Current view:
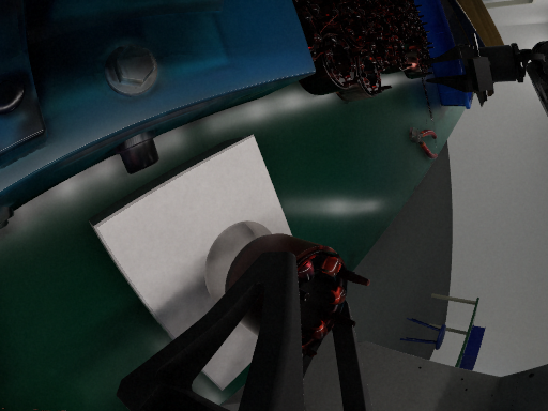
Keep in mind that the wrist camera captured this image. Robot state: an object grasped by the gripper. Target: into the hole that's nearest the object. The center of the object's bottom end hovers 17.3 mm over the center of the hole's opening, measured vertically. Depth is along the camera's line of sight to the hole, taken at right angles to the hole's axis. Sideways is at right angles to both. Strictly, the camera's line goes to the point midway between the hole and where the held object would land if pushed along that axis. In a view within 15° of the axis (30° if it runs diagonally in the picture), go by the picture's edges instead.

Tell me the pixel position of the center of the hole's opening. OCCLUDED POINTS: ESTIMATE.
(245, 267)
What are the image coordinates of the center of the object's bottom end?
(265, 280)
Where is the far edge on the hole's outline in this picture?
(275, 278)
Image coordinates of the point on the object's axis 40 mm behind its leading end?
(329, 311)
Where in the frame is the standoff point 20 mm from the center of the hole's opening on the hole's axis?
(270, 276)
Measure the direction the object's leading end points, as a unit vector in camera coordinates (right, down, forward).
[-0.65, -0.13, 0.75]
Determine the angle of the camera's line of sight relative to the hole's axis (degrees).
40 degrees
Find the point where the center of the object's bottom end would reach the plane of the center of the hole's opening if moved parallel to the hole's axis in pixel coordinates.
(243, 272)
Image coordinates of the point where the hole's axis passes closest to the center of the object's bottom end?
(267, 274)
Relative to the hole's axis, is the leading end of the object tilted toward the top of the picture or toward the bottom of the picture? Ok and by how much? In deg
up, 5 degrees
